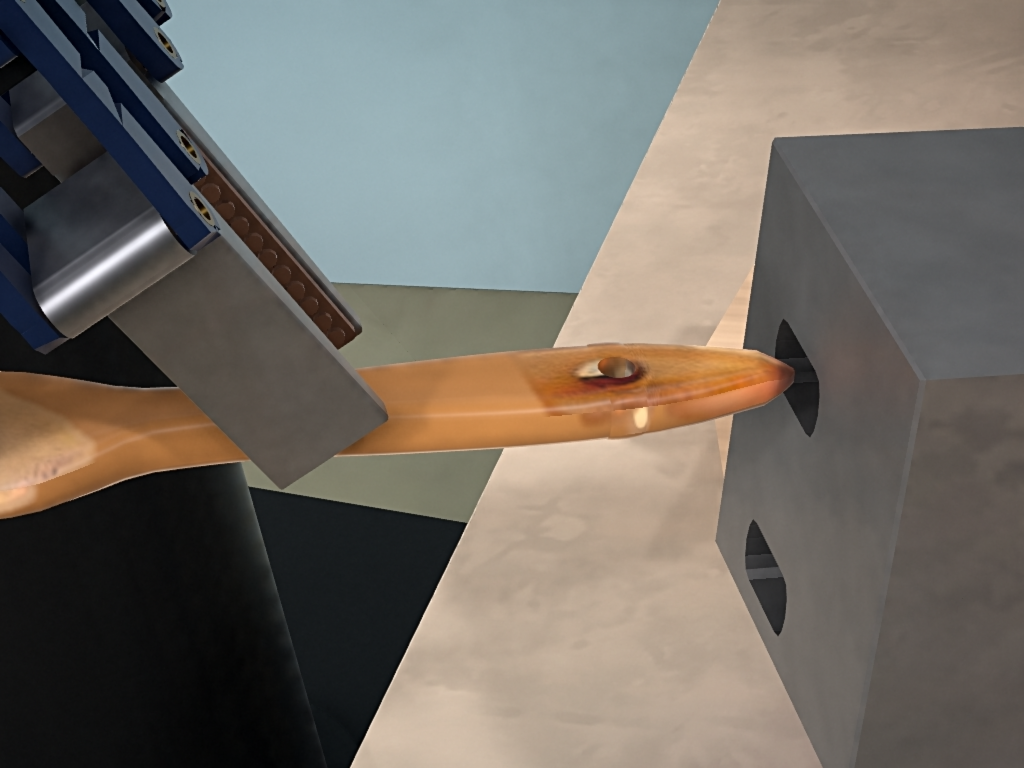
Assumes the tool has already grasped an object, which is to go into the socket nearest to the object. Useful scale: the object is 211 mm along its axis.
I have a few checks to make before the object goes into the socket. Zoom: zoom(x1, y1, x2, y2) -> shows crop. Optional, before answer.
zoom(420, 150, 920, 650)
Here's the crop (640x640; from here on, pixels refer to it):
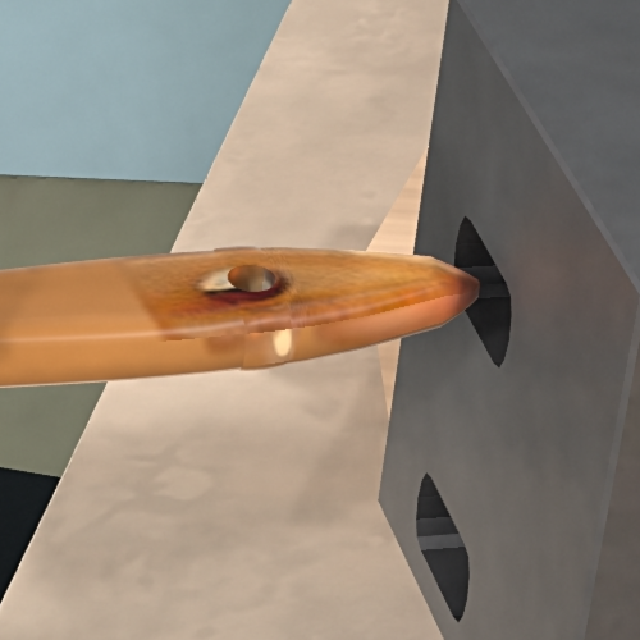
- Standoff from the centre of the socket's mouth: 2.4 mm
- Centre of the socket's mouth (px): [481, 291]
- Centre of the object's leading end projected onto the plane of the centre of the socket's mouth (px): [493, 287]
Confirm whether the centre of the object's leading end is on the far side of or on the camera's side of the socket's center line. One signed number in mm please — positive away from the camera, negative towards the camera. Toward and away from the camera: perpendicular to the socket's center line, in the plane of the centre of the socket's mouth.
-5.1
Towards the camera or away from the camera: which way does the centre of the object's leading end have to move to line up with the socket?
Away
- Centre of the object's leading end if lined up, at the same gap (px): [465, 292]
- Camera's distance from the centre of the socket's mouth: 49.8 cm
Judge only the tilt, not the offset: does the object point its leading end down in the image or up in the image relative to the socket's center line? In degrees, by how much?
Up, 1°
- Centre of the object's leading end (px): [477, 288]
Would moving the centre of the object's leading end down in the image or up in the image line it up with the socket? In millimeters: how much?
Down, 0.5 mm
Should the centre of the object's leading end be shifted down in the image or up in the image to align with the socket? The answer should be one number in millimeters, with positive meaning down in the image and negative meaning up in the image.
0.5
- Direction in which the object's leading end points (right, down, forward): [0.97, -0.08, 0.21]
